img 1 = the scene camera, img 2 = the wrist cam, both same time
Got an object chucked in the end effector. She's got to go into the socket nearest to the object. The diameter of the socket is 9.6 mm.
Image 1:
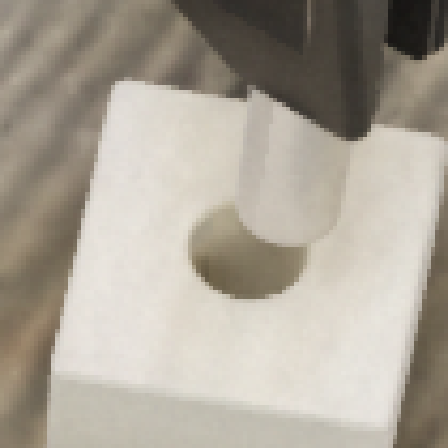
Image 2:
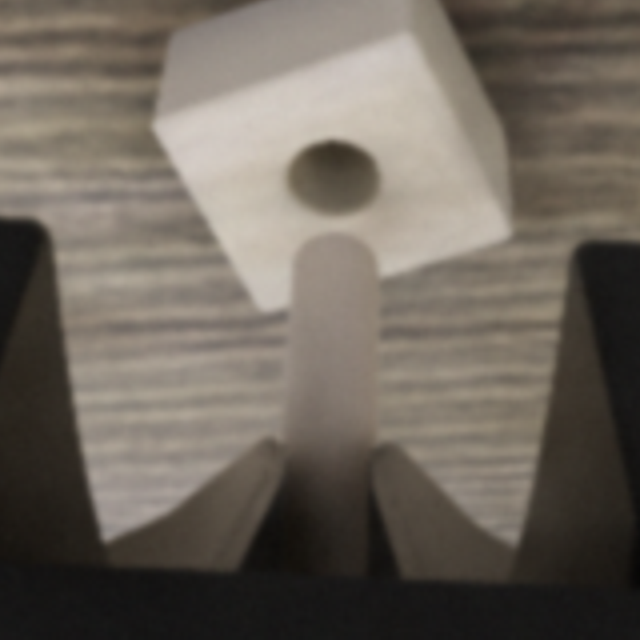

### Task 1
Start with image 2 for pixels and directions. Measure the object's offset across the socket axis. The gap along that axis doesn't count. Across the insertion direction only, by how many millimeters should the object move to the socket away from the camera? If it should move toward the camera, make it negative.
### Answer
-3 mm
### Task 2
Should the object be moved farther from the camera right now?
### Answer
No
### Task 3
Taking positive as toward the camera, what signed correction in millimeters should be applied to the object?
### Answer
+3 mm
